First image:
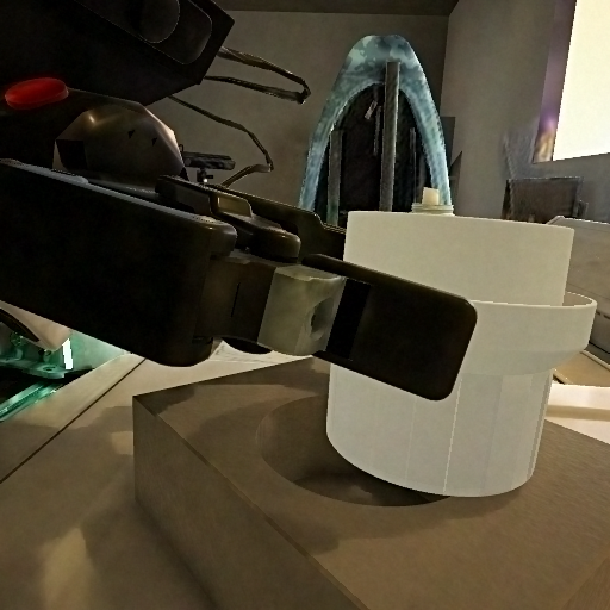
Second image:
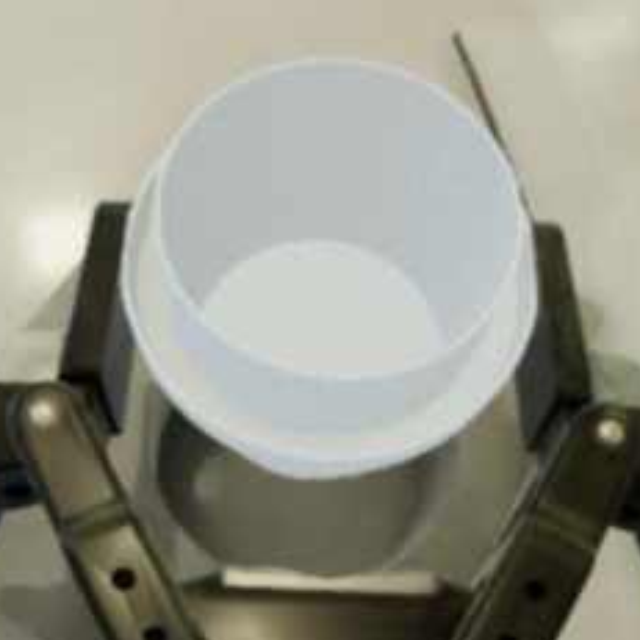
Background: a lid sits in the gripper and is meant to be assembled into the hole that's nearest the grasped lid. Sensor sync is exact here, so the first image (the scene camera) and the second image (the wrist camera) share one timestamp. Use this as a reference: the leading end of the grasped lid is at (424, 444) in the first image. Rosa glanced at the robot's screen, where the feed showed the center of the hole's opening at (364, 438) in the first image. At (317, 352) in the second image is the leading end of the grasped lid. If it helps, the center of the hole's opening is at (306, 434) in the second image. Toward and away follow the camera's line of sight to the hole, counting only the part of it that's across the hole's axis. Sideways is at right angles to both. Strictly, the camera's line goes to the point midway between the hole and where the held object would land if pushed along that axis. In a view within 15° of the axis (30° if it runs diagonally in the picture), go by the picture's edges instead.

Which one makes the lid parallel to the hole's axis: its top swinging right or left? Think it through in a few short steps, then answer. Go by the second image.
Bottom at (317, 352)
50 mm back along its center line: (334, 246)
If it were straight, that would be at (354, 249)
The difference has a component of 20.1 px left
At about 5.93 px/mm, that's 20.1 / 5.93 = 3.4 mm
Its top leans asin(3.4 / 50) = 4° that way, so its bottom points right
Answer: right

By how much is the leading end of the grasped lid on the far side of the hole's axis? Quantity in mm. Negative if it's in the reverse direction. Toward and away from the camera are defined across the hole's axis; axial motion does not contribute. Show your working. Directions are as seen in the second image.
The second image: bottom at (317, 352), hole at (306, 434)
The first image: bottom at (424, 444), hole at (364, 438)
Let g be the gap along the axis, d the offset away from the second image's camera, and s the offset to the right in the second image
s ≈ -4.5 mm
In the second image it looks 17.5 mm out along the axis: 0.28 g + 0.96 d + 0.04 s = 17.5
In the first image it looks 0.5 mm out along the axis: 0.89 g - 0.23 d - 0.4 s = 0.5
Solving: g = 3.1 mm, d = 17.5 mm
Answer: 17.5
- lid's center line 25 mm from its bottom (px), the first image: (435, 362)
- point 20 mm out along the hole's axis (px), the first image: (370, 377)
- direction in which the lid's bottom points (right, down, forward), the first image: [-0.09, 0.98, 0.16]
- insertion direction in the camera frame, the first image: [-0.06, 0.97, 0.22]
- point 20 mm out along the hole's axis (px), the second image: (318, 408)
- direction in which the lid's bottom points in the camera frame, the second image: [-0.06, 0.50, 0.87]
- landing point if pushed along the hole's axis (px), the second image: (315, 357)
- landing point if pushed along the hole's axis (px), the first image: (423, 453)

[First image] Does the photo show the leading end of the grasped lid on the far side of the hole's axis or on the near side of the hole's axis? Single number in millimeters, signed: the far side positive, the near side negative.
-3.9

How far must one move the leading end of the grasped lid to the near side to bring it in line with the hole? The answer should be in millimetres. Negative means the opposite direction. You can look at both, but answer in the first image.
-3.9

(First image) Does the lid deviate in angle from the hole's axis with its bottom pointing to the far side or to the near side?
near side

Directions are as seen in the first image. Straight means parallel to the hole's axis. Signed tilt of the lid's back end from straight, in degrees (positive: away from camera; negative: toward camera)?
+4°

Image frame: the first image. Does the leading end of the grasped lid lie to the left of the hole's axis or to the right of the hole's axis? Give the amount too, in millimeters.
17.7 mm right

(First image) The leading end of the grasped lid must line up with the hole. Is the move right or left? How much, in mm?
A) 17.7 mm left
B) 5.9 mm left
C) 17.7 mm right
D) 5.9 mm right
A
